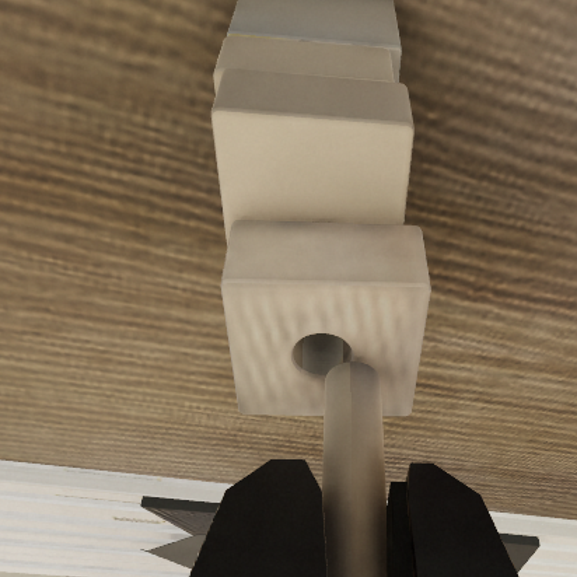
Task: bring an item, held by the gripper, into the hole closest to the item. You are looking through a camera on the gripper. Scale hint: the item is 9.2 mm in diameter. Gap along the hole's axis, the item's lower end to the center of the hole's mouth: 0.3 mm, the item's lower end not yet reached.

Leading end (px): [352, 380]
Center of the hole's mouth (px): [322, 358]
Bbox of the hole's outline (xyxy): [292, 335, 352, 379]
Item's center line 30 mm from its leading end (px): [354, 538]
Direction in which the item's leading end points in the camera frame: [-0.06, -0.76, 0.65]
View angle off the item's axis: 46°
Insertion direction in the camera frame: [-0.06, -0.75, 0.65]
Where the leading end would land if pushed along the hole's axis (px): [352, 379]
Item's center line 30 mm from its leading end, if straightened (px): [355, 537]

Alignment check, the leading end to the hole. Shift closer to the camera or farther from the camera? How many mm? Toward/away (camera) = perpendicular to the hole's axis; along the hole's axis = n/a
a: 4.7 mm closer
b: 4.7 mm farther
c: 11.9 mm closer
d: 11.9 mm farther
a

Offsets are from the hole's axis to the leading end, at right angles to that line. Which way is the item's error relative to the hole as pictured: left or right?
Right
